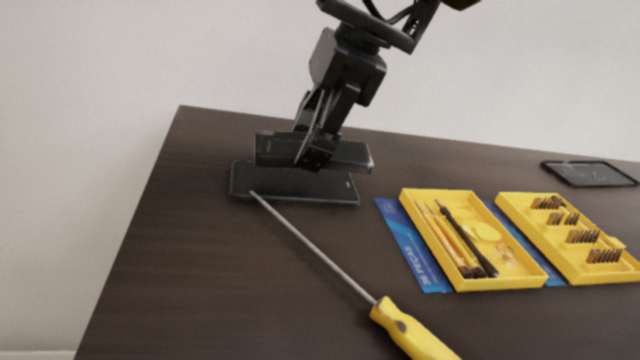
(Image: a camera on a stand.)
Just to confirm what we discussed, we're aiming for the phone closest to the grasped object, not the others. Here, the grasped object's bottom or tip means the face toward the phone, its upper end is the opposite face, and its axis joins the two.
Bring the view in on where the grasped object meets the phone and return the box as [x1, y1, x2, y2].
[160, 10, 460, 310]
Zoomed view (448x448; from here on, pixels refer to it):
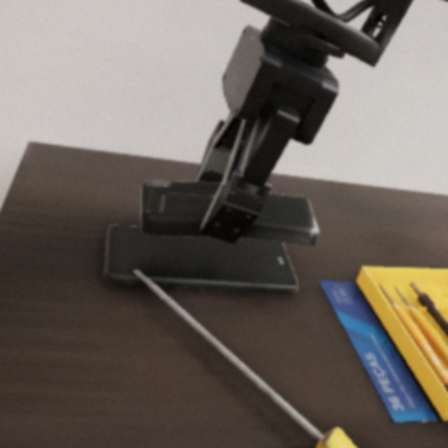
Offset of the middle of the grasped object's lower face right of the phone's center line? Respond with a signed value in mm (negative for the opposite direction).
12.9
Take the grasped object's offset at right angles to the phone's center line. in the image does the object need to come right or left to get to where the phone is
left
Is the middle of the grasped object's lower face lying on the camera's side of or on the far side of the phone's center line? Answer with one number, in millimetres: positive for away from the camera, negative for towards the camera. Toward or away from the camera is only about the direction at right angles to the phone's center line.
-0.5
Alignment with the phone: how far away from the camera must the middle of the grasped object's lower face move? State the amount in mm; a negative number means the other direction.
0.5
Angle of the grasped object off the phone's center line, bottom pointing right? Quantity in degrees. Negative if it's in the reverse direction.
4.7
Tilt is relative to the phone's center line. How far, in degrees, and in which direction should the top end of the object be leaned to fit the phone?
4.7° to the right
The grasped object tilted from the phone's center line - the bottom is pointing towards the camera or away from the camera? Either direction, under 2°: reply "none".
none
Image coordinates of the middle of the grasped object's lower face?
[226, 219]
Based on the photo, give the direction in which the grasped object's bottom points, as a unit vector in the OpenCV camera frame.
[-0.11, 0.83, 0.55]
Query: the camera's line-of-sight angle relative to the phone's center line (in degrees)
56.4°
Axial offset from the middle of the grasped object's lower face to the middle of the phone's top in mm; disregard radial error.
35.8 mm
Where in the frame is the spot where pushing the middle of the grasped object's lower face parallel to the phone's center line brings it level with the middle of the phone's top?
[218, 258]
